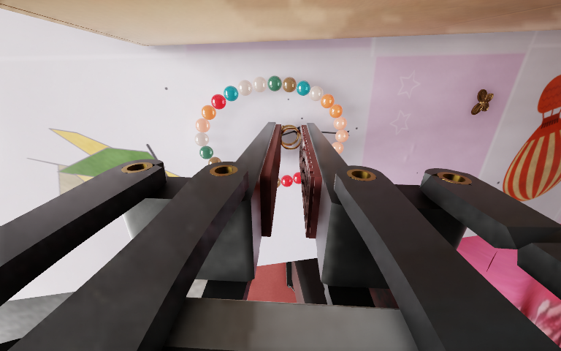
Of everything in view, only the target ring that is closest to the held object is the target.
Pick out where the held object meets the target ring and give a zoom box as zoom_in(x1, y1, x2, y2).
zoom_in(230, 80, 330, 180)
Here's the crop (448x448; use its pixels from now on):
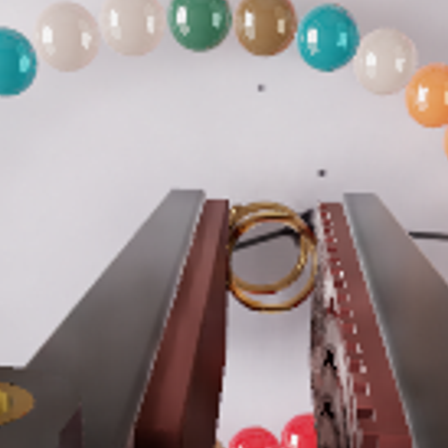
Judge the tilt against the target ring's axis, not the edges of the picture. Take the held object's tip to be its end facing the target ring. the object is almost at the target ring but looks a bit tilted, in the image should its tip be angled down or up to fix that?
its tip should be angled up.
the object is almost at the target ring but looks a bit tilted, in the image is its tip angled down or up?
its tip is angled down.
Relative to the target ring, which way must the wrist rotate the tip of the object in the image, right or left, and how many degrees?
Left, 10.0 degrees
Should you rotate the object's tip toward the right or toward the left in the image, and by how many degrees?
Toward the left, 10.0°
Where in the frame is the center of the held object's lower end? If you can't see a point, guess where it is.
[273, 261]
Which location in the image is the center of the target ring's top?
[263, 248]
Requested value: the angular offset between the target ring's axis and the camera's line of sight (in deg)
17.2 deg
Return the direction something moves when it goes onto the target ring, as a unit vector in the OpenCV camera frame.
[-0.14, -0.41, 0.90]
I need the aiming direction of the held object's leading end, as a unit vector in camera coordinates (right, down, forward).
[0.04, -0.23, 0.97]
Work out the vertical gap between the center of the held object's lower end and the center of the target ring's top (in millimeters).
7 mm
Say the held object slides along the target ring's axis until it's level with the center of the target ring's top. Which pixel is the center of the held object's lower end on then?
[264, 248]
